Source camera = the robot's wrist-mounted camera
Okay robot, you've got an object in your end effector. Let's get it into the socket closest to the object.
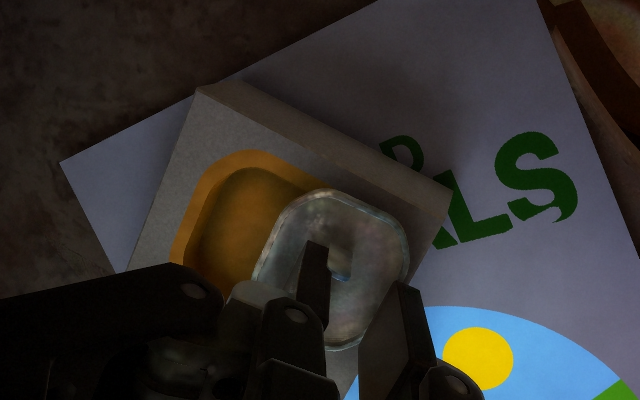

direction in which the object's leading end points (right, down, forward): [0.06, -0.31, 0.95]

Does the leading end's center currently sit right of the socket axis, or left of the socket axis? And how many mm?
20 mm right
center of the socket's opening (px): [260, 256]
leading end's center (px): [329, 269]

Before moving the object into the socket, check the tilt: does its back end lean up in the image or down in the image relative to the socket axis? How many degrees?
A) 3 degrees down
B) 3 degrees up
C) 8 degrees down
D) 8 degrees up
A

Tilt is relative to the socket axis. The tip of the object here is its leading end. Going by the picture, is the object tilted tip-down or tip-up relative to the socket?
tip-up
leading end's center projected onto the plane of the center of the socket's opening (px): [335, 260]

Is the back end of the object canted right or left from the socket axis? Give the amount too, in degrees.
11 degrees right

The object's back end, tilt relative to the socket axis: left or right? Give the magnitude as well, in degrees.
11 degrees right
